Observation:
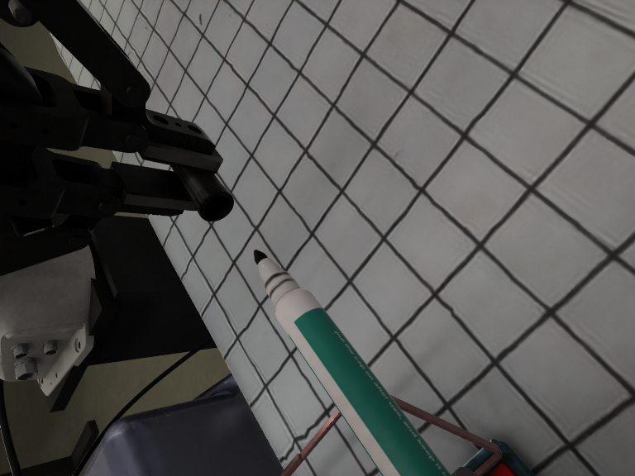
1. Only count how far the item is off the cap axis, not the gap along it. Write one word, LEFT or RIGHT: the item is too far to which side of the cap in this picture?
RIGHT

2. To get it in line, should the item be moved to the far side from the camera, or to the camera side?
To the camera side, 7 mm.
